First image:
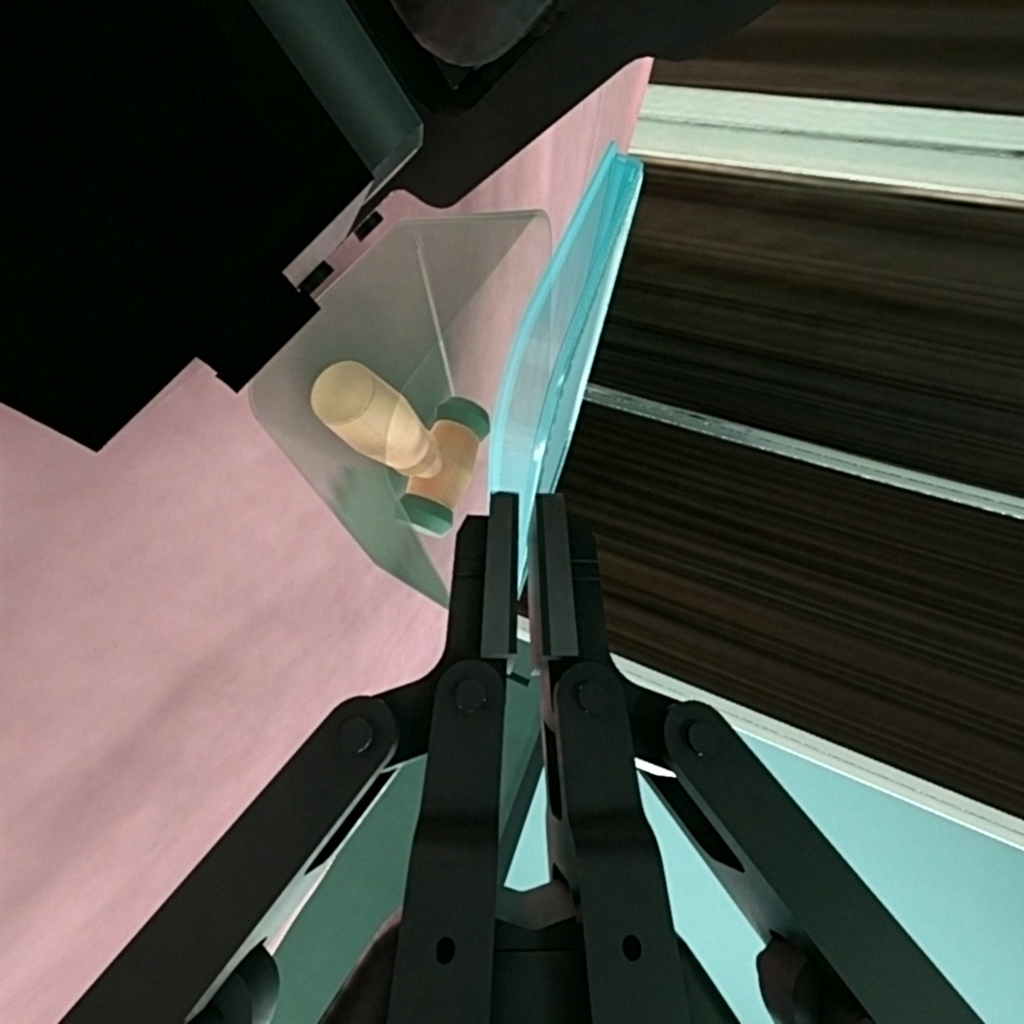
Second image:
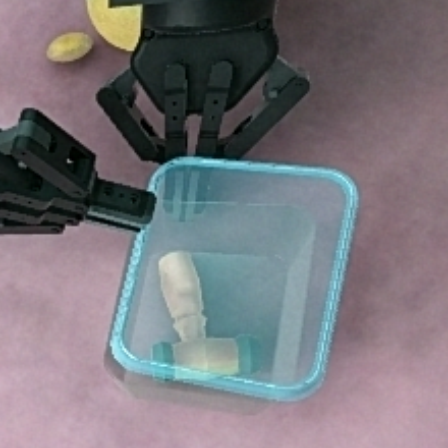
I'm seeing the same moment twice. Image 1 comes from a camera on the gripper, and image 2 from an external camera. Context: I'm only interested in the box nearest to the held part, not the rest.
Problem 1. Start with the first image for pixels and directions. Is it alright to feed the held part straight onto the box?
Not yet. Tilt the held part's back end 8° closer to the camera, pivoting on its leading end. Twist it 2° counterclockwise, as seen from its back end. Shift the held part 13.8 mm down in the image. Then push it straight on.
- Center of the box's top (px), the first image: [498, 452]
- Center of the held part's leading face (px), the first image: [539, 425]
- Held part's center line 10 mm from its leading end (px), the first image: [565, 432]
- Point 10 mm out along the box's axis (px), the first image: [523, 459]
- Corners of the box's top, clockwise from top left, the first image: [551, 186], [546, 457], [463, 628], [357, 438]
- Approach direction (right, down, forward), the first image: [-0.92, -0.31, 0.25]
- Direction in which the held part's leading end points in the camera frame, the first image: [-0.95, -0.29, 0.11]
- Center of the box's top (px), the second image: [207, 294]
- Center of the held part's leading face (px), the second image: [230, 273]
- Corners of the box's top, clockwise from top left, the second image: [137, 200], [319, 205], [291, 408], [98, 380]
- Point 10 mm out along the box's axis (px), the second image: [208, 286]
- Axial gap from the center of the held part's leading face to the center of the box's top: 12.3 mm
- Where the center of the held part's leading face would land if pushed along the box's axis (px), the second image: [228, 283]
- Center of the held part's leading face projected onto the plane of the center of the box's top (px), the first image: [508, 416]
